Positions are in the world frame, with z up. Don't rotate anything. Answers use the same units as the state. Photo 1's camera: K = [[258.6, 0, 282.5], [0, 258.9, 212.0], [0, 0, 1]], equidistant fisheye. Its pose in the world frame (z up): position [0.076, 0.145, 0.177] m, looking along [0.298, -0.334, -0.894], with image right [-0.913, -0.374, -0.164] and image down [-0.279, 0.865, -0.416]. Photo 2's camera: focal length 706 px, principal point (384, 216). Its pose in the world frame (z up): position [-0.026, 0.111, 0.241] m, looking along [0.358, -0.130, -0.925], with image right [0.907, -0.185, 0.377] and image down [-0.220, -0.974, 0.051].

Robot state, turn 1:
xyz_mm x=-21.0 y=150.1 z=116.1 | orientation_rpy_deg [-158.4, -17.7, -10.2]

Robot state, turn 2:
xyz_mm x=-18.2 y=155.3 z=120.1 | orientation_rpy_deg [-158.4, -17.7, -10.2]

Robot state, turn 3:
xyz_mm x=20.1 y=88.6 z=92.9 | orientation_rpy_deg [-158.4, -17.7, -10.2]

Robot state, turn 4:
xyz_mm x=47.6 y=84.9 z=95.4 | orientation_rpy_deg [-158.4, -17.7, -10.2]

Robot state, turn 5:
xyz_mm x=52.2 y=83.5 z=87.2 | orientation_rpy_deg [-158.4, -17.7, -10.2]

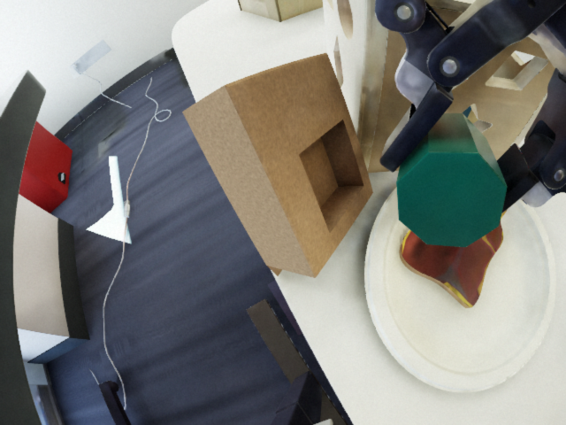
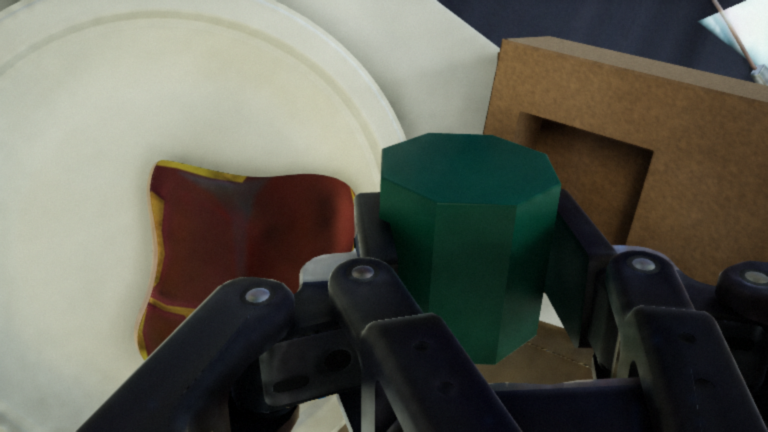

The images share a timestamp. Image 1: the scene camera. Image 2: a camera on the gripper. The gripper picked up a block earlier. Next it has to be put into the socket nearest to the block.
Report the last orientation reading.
[-158.4, -17.7, -10.2]

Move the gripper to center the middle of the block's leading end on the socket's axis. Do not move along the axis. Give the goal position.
x=52.2 y=81.6 z=87.2
